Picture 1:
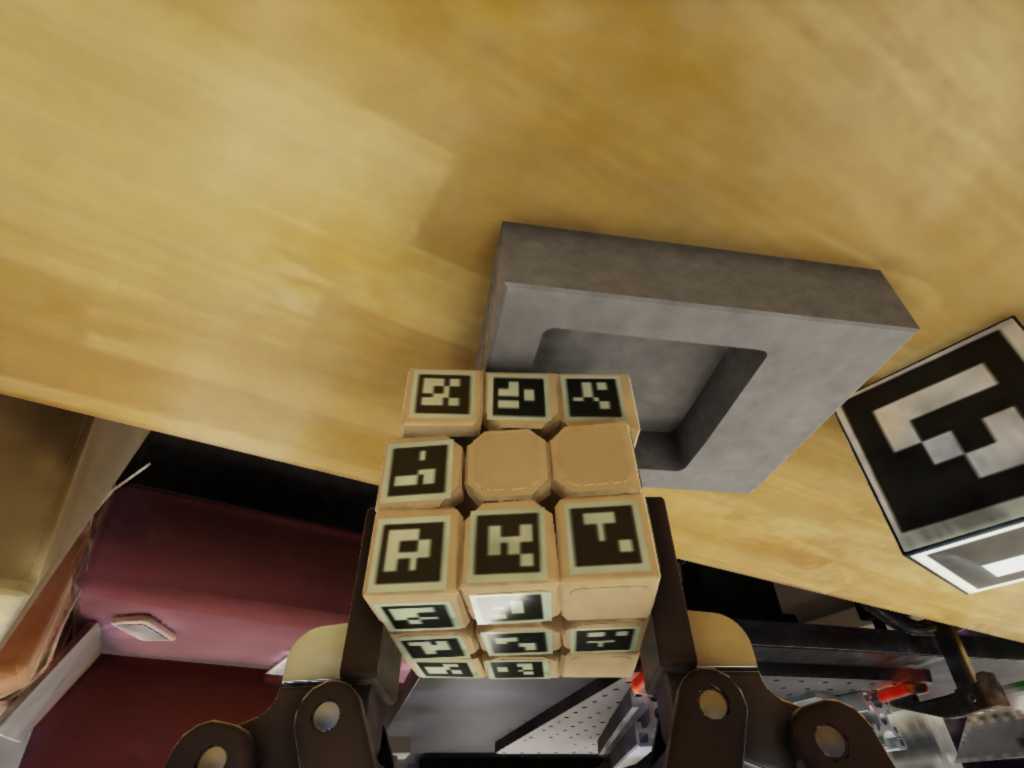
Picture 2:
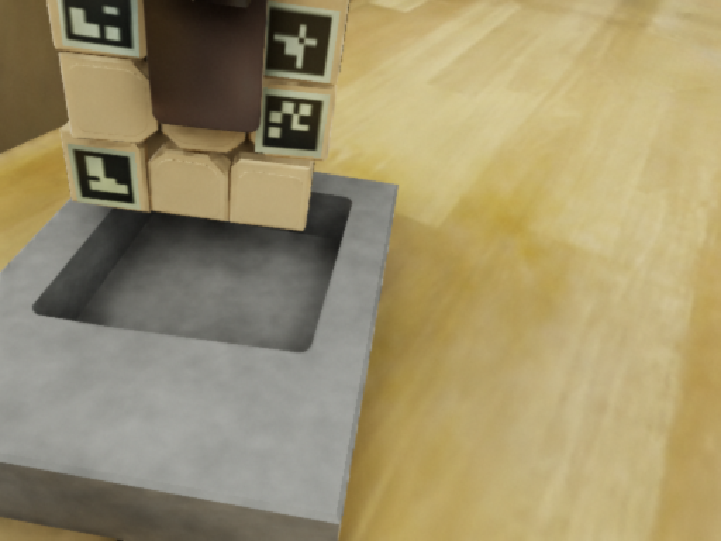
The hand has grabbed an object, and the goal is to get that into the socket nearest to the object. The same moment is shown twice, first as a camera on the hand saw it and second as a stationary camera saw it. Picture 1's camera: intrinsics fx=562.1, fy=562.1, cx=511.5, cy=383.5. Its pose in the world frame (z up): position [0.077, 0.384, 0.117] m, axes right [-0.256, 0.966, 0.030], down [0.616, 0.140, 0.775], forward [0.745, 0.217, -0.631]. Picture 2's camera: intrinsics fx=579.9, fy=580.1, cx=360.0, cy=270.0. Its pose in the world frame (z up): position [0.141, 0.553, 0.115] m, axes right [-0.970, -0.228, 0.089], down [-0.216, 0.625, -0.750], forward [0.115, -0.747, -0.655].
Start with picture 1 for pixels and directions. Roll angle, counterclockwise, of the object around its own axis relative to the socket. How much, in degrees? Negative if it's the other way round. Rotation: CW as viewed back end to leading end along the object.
7
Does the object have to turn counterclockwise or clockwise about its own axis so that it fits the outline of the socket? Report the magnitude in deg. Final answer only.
7° clockwise
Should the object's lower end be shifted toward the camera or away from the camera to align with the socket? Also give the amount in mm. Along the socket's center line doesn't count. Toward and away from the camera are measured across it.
0 mm
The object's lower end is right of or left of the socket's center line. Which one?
Left
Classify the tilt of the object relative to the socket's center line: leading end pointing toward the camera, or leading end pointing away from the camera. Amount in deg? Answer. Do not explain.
4° away
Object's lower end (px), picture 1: (516, 437)
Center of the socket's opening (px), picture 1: (625, 411)
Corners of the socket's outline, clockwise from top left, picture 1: (543, 327), (777, 351), (682, 471), (503, 459)
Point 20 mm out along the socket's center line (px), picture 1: (637, 472)
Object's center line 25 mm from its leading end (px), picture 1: (519, 514)
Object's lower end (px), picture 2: (213, 163)
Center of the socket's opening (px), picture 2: (214, 246)
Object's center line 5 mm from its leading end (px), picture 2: (213, 147)
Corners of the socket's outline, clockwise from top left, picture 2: (147, 165), (353, 198), (308, 361), (25, 312)
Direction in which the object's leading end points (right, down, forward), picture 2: [-0.16, 0.75, 0.64]
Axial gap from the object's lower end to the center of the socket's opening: 5 mm
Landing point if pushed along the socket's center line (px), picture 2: (215, 177)
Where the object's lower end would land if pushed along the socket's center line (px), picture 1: (516, 423)
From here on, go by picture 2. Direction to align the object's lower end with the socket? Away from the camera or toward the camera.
Toward
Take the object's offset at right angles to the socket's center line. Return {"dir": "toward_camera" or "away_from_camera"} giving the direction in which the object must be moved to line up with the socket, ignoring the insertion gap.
{"dir": "toward_camera"}
